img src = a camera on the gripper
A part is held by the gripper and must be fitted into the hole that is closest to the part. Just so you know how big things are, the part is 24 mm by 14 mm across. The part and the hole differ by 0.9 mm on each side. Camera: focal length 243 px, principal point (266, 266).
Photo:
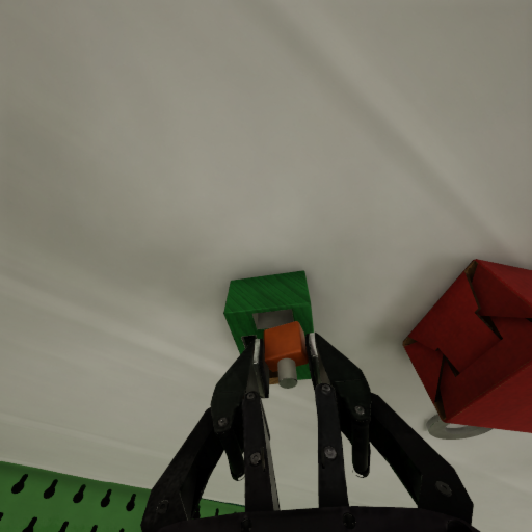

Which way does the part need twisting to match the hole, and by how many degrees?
Clockwise, 12°
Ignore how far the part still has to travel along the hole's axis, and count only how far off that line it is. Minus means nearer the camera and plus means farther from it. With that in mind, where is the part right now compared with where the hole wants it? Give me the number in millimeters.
+3.1 mm
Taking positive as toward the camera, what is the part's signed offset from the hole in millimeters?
-3.1 mm
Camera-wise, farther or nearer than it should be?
Farther
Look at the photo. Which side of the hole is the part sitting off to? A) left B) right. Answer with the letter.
B
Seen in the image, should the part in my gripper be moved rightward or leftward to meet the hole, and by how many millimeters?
Leftward, 6.2 mm
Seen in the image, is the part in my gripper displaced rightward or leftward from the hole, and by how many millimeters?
Rightward, 6.2 mm
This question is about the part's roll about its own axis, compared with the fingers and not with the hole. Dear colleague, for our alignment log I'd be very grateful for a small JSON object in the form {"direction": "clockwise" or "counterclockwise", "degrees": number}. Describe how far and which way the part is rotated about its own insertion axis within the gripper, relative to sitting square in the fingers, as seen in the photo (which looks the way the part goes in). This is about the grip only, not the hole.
{"direction": "counterclockwise", "degrees": 13}
